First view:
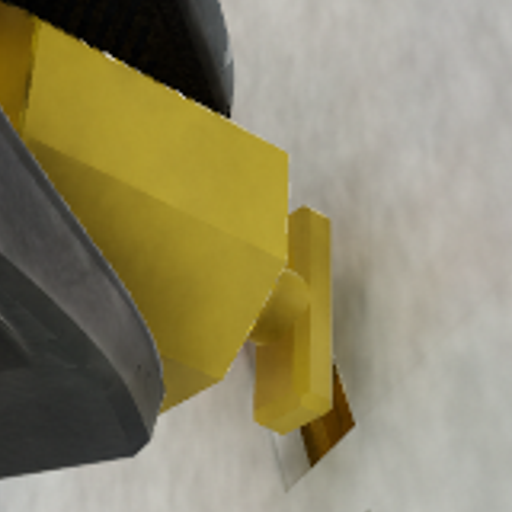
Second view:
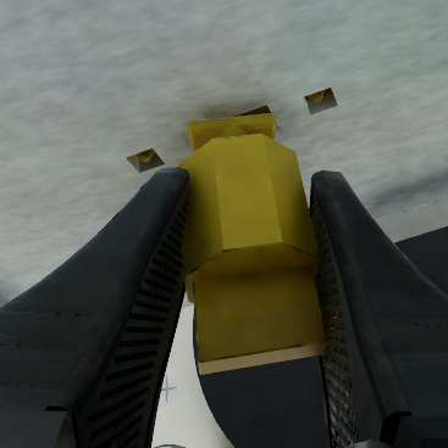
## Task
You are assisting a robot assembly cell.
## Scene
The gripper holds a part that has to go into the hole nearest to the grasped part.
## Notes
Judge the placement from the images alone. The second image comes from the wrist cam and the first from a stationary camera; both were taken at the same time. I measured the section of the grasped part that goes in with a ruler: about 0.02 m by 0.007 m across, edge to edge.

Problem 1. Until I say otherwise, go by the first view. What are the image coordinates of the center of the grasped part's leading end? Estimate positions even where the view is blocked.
(312, 324)
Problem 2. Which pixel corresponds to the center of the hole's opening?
(289, 364)
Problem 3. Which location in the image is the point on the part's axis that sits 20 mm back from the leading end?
(132, 240)
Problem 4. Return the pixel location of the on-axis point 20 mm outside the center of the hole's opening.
(116, 284)
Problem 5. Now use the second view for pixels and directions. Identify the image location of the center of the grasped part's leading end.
(230, 124)
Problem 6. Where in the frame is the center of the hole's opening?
(231, 131)
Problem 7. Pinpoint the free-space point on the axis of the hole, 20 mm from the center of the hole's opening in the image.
(240, 200)
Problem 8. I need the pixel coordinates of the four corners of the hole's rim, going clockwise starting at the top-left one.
(183, 135), (267, 106), (278, 128), (198, 155)
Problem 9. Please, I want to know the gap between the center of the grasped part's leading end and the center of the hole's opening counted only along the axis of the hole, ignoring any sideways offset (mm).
2.9 mm
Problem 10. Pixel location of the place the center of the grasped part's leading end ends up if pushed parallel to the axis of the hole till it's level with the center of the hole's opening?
(229, 114)
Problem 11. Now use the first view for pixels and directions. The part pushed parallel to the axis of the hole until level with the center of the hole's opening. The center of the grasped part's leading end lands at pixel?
(336, 336)
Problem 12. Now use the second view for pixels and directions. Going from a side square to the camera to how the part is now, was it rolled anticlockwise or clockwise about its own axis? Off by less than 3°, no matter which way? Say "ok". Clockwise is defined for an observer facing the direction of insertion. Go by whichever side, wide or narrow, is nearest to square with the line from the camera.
clockwise
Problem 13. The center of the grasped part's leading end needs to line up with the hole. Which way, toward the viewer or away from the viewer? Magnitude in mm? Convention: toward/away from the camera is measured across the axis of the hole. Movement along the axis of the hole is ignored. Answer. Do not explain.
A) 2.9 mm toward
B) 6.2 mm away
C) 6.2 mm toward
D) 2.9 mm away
B
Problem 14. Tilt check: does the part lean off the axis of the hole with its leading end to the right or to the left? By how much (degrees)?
0°
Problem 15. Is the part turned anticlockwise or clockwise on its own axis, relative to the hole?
clockwise
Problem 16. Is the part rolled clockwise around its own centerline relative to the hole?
yes
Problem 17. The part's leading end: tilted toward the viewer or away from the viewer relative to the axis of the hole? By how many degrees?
toward, 1°
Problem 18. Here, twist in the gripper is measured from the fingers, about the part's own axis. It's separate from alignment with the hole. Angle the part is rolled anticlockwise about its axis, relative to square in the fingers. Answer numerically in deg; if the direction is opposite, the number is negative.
0
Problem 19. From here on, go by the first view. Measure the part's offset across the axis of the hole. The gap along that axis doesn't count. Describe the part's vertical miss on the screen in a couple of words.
Too far up
